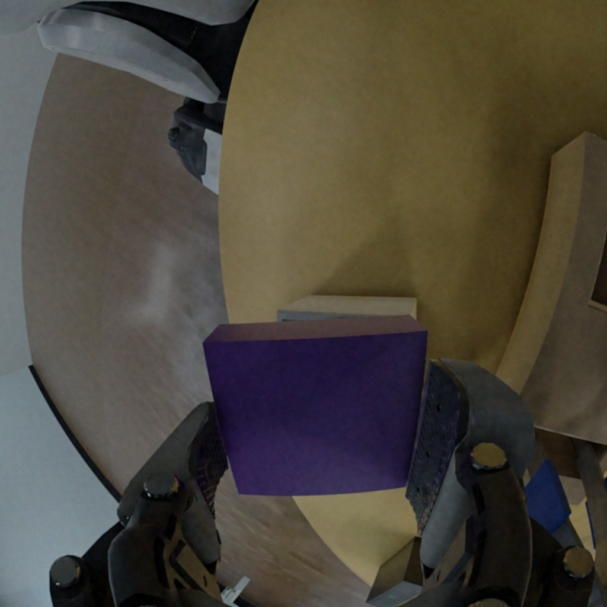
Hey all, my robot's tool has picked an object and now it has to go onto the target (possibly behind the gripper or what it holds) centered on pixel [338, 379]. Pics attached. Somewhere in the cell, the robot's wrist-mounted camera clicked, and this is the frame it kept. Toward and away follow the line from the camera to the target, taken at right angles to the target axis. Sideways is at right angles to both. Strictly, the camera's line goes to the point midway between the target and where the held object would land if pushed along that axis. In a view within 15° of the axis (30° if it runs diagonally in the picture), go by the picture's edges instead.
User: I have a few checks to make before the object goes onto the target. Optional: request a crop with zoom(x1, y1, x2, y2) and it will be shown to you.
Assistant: zoom(140, 247, 500, 607)
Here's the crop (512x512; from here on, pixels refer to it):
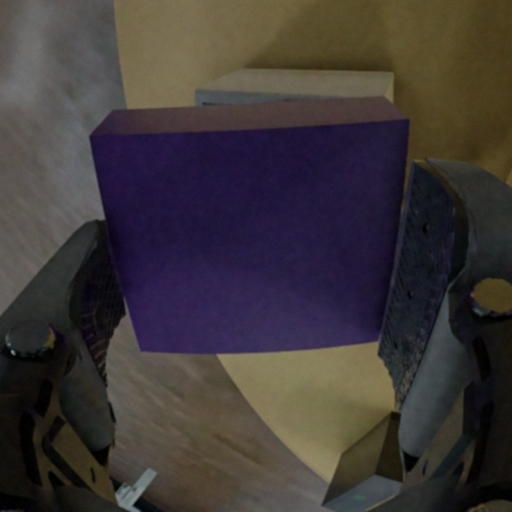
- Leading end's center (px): [254, 222]
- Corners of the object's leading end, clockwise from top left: [111, 109], [384, 95], [365, 301], [150, 310]
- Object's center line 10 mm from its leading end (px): [254, 244]
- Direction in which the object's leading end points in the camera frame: [0.03, -0.24, 0.97]
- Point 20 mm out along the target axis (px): [257, 220]
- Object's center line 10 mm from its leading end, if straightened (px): [238, 242]
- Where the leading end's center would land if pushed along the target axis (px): [281, 188]
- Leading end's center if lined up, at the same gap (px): [255, 222]
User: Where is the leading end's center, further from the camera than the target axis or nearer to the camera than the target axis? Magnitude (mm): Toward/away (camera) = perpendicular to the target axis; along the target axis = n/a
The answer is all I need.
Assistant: Further, 0.5 mm
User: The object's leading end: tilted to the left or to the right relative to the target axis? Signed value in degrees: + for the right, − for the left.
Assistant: -21
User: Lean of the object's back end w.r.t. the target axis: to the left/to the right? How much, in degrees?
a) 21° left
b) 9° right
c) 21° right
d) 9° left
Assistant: c
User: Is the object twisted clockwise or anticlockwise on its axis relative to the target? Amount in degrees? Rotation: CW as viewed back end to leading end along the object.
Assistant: Clockwise, 1°
